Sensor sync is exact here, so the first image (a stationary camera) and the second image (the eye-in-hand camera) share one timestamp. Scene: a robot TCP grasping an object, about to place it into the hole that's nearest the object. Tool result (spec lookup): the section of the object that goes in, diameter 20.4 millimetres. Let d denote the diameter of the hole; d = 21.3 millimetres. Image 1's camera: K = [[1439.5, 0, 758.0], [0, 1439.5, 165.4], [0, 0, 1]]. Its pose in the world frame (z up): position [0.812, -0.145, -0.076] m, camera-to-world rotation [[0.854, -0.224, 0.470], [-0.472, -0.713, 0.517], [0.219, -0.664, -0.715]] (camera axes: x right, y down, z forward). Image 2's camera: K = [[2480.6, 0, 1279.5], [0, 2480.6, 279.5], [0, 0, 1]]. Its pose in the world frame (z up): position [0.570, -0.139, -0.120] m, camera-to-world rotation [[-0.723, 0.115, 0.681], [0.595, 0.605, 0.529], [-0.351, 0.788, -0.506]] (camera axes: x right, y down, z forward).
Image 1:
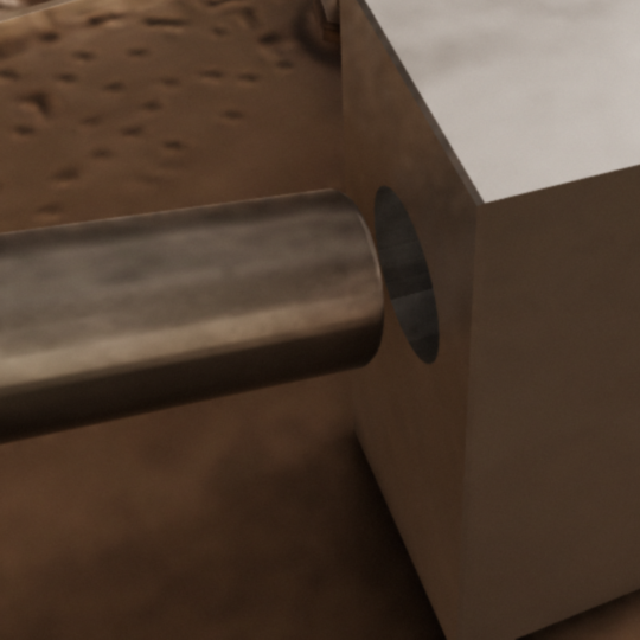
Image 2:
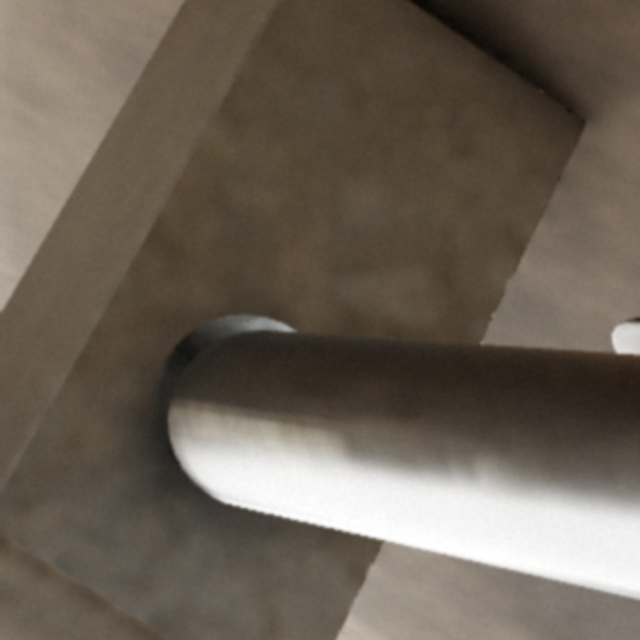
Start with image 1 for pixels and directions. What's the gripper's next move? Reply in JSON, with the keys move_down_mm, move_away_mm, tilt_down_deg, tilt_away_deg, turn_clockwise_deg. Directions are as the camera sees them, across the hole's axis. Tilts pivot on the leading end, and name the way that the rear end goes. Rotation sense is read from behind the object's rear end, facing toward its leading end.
{"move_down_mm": 1.4, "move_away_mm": 2.2, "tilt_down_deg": 5, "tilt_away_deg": 8, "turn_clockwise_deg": 0}
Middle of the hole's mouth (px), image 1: [405, 275]
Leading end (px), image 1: [349, 277]
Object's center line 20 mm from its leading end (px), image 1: [161, 310]
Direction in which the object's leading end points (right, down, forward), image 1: [0.80, -0.12, 0.59]
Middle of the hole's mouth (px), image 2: [249, 405]
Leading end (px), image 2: [260, 418]
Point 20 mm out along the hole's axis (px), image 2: [329, 391]
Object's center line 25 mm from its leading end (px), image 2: [340, 430]
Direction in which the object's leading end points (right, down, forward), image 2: [-0.65, -0.01, 0.76]
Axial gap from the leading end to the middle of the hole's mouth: 6.6 mm
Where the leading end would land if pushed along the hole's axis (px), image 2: [235, 423]
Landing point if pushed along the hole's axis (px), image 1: [406, 262]
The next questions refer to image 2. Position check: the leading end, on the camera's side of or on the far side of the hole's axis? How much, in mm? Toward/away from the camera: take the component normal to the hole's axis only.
2.0 mm to the camera's side
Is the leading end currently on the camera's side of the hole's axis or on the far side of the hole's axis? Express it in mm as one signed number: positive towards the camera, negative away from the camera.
2.0
